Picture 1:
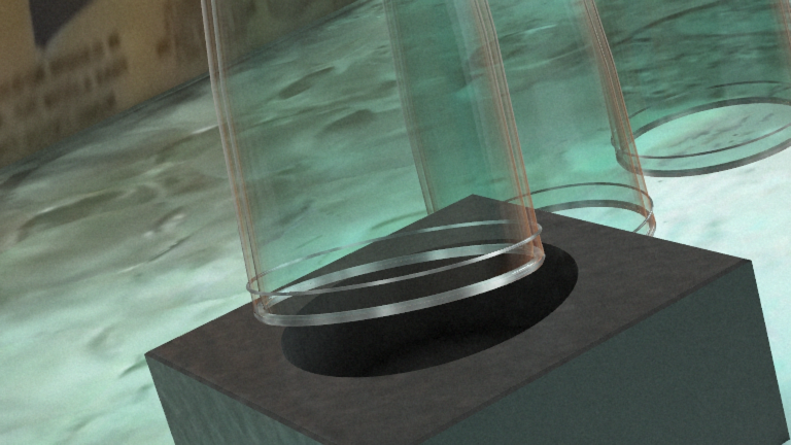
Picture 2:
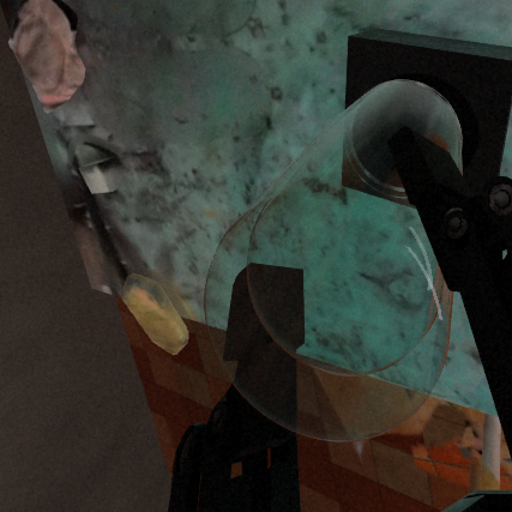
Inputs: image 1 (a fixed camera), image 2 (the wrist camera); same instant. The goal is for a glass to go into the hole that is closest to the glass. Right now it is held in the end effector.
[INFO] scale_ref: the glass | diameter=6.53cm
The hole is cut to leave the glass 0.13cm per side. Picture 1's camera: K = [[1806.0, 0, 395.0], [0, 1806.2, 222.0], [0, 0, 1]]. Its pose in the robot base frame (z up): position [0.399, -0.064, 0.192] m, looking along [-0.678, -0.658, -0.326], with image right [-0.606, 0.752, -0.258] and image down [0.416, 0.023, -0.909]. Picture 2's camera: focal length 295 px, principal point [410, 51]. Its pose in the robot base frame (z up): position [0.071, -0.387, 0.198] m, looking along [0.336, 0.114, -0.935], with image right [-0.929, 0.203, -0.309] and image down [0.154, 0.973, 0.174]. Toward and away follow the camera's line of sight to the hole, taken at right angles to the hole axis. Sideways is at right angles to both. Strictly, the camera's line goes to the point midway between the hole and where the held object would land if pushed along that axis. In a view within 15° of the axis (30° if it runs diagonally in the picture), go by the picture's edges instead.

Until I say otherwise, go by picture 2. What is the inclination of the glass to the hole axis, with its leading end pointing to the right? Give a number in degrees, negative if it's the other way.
-5
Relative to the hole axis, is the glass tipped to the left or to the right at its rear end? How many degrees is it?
5° right
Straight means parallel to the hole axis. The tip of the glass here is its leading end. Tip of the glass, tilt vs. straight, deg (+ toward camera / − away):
-12°
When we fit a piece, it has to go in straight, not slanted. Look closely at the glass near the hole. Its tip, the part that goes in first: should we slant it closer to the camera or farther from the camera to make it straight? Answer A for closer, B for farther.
A
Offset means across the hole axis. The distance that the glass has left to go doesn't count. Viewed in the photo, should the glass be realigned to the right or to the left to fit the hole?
Right
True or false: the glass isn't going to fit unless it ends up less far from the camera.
True
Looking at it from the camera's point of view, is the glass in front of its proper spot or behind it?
behind
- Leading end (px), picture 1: [399, 287]
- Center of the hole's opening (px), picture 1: [428, 303]
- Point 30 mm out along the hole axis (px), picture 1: [393, 179]
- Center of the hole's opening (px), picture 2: [418, 129]
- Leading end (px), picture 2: [403, 135]
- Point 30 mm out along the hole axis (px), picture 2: [401, 155]
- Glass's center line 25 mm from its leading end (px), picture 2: [395, 153]
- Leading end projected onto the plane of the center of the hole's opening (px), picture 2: [407, 130]
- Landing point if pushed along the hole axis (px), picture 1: [408, 318]
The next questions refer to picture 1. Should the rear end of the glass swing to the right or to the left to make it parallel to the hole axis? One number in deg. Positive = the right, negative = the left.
-4
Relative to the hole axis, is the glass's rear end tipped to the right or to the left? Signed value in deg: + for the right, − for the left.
4
